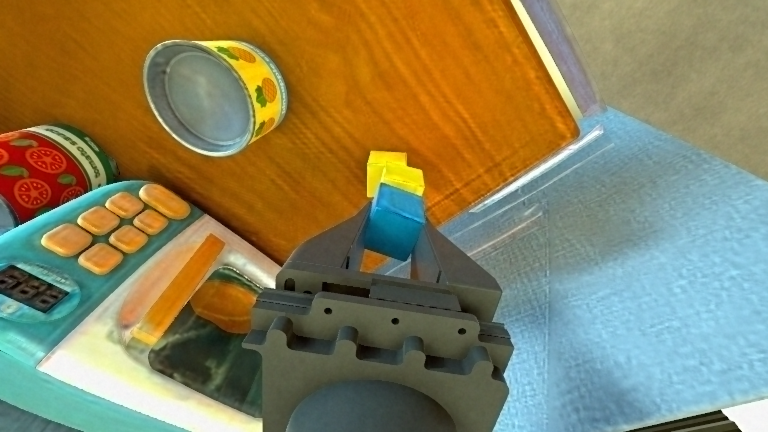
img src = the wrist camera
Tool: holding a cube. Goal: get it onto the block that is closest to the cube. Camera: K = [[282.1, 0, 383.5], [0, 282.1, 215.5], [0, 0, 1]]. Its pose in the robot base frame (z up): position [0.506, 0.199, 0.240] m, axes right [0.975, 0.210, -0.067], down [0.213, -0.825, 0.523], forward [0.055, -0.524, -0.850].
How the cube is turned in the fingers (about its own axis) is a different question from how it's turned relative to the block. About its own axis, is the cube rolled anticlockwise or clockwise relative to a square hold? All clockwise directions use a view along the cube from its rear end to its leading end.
Clockwise
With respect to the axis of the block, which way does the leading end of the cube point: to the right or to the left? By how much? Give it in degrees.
Right, 0.3 degrees
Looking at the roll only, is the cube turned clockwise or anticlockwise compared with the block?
Clockwise
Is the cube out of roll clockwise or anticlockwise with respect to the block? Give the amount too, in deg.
Clockwise, 8.1 degrees
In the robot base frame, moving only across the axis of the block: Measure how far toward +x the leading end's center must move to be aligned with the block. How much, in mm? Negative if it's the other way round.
2.9
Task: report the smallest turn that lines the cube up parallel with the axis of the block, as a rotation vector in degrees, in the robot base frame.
[-1, 0, 0]
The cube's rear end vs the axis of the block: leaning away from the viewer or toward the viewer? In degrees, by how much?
Away, 0.9 degrees
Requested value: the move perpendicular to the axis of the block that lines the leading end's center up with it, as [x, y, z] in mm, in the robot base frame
[2.9, -2.5, 0.0]
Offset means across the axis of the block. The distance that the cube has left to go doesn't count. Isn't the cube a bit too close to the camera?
Yes
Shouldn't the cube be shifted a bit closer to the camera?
No
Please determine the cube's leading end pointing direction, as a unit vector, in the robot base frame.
[0.00, 0.02, -1.00]
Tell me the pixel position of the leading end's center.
(394, 208)
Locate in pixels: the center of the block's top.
(398, 202)
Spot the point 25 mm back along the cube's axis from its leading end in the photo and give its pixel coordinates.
(392, 231)
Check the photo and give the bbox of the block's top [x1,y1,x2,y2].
[372, 176, 425, 225]
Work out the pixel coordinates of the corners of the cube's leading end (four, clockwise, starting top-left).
(380, 180), (424, 196), (406, 233), (365, 219)
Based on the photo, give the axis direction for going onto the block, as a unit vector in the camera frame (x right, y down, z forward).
[0.07, -0.52, 0.85]
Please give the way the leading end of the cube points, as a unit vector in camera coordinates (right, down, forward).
[0.07, -0.54, 0.84]
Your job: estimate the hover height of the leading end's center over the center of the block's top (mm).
14.0 mm
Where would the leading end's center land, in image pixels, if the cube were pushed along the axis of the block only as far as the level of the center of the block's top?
(394, 197)
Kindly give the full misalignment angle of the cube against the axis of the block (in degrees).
1.0 degrees
